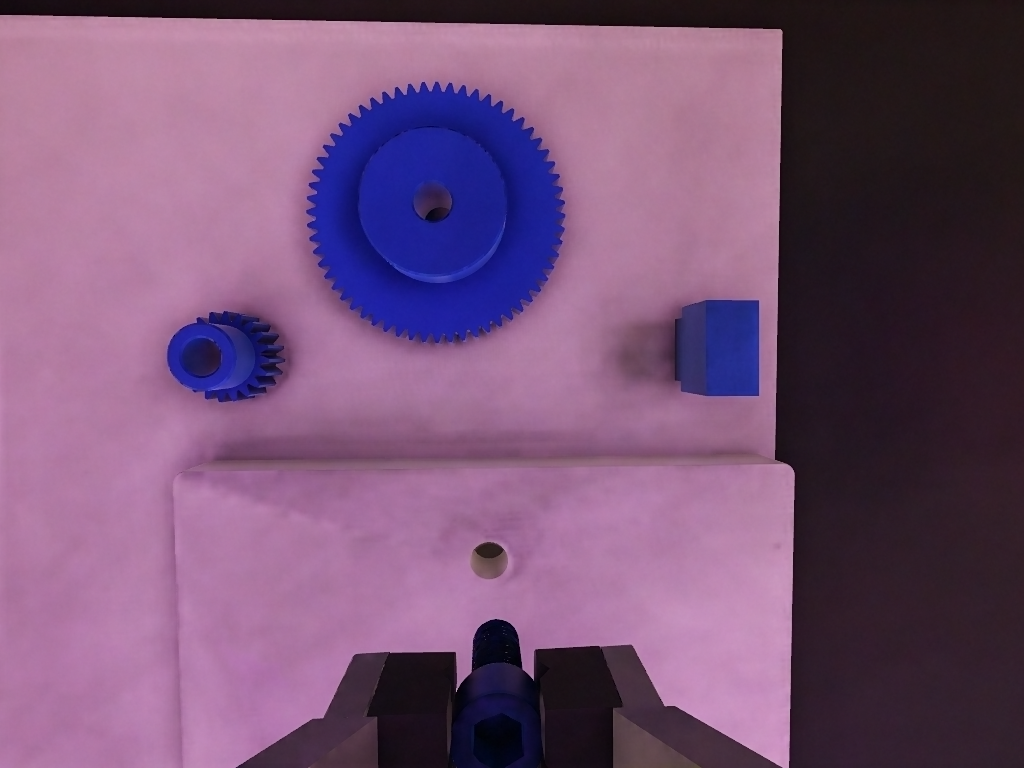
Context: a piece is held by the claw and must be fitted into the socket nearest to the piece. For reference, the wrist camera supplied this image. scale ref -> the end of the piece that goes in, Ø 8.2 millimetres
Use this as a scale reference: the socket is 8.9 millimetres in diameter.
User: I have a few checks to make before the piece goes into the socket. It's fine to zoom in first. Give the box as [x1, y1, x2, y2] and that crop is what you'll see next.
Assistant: [310, 420, 640, 750]
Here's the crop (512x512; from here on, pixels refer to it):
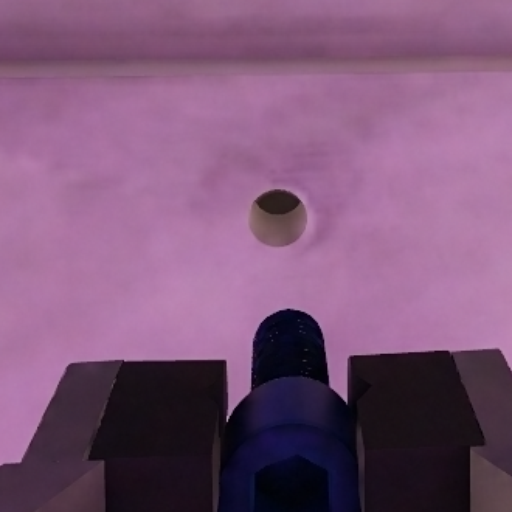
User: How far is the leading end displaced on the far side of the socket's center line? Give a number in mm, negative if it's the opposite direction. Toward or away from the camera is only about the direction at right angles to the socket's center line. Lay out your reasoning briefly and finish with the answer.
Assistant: Leading end at (288, 341), socket at (277, 218)
Gap along the axis ≈ 35.3 mm
Pushed straight in, it lands at (286, 226)
Its miss has a component of 8.0 px further from the camera
Scale that way ≈ 6.28 px/mm
Offset = 8.0 / 6.28 = 1.3 mm
Answer: 1.3
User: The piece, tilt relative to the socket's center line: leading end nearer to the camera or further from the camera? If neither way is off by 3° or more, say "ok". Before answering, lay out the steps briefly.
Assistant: If it were straight, the piece would be seen about 28° from end-on
It's seen about 26° from end-on
Its tail end leans 28 - 26 = 2° nearer to the camera, so its leading end points further from the camera
Answer: ok
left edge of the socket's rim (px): (248, 218)
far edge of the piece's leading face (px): (288, 377)
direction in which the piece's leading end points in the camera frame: [-0.03, -0.01, 1.00]
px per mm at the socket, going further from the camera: 6.3
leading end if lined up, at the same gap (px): (277, 331)
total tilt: 2°
